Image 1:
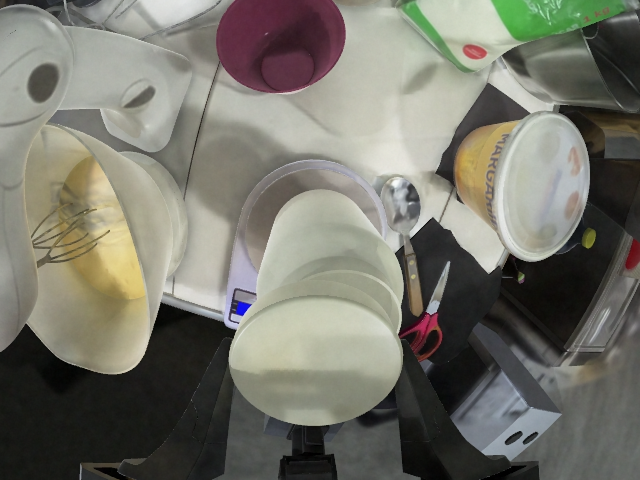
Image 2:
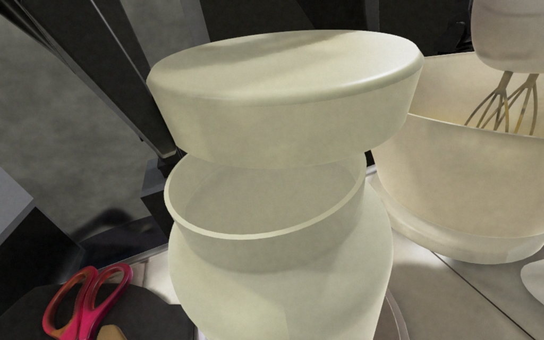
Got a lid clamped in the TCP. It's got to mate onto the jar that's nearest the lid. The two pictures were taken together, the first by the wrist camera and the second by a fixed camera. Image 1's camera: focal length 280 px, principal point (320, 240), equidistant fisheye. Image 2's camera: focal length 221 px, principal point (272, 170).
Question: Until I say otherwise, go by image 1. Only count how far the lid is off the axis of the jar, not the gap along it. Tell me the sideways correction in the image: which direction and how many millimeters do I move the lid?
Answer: Right, 12.6 mm
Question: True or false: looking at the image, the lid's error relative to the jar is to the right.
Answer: False
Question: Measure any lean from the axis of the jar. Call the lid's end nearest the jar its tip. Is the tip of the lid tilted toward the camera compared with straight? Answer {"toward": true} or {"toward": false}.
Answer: {"toward": false}
